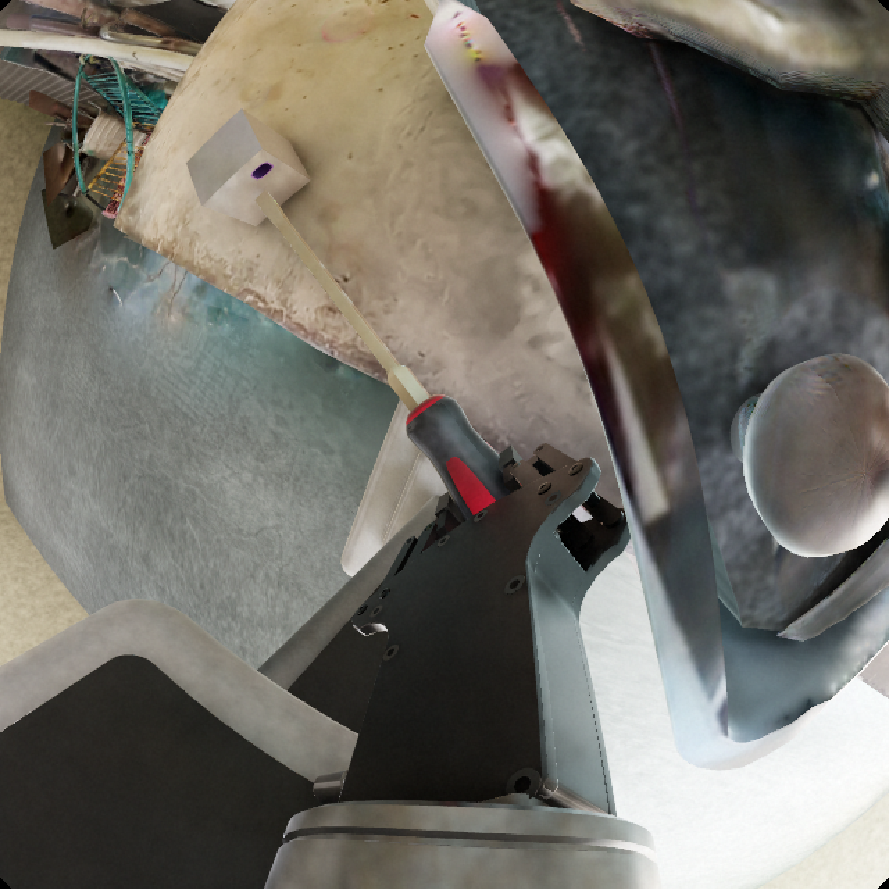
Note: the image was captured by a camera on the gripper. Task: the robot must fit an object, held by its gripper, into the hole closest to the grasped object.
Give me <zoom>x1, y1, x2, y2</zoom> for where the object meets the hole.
<zoom>190, 110, 330, 250</zoom>
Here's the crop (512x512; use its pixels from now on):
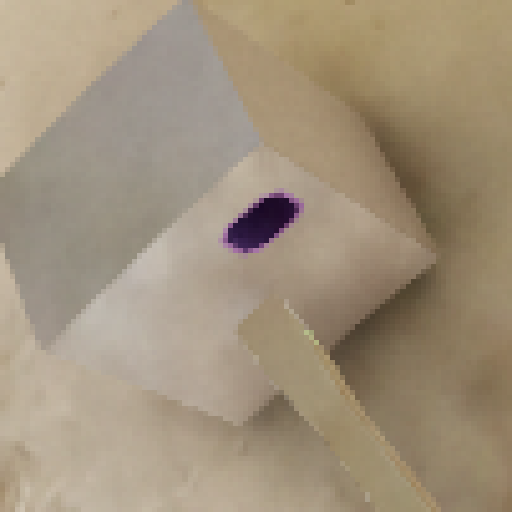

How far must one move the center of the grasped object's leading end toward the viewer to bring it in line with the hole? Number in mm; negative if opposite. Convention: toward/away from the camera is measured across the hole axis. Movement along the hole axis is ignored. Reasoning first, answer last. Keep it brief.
Leading end at [256, 311], hole at [261, 223]
Gap along the axis ≈ 14.4 mm
Pushed straight in, it lands at [225, 247]
Its miss has a component of 4.8 px away from the viewer
Scale that way ≈ 4.22 px/mm
Offset = 4.8 / 4.22 = 1.1 mm
Answer: 1.1

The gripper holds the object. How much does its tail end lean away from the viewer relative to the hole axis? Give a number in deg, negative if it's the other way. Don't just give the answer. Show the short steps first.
Leading end at [256, 311]
30 mm back along its center line: [354, 439]
If it were straight, that would be at [328, 460]
The difference has a component of 4.3 px toward the viewer
At about 3.89 px/mm, that's 4.3 / 3.89 = 1.1 mm
Its tail end leans asin(1.1 / 30) = 2° that way, so its leading end points away from the viewer
Answer: -2

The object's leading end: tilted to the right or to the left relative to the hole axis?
left
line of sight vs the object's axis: 49°
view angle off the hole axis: 48°
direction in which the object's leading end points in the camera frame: [-0.61, -0.80, -0.01]
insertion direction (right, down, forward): [-0.48, -0.88, -0.03]
